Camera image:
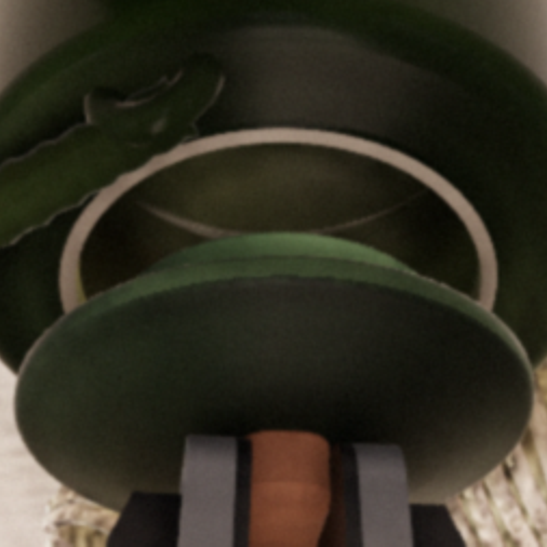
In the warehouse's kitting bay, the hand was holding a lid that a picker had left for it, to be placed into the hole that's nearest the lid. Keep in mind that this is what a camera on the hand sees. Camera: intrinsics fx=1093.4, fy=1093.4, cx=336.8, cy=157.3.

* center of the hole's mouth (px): [280, 297]
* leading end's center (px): [277, 334]
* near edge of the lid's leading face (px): [276, 230]
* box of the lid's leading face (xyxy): [109, 230, 442, 417]
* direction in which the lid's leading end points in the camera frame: [-0.05, -0.74, 0.67]
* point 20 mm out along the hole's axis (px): [281, 426]
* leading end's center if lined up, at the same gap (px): [280, 331]

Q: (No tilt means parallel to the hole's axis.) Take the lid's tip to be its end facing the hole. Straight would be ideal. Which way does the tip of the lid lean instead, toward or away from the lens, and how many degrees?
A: Toward the lens, 7°

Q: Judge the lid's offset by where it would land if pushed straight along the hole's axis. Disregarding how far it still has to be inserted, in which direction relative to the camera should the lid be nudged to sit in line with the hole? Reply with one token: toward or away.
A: toward
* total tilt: 7°
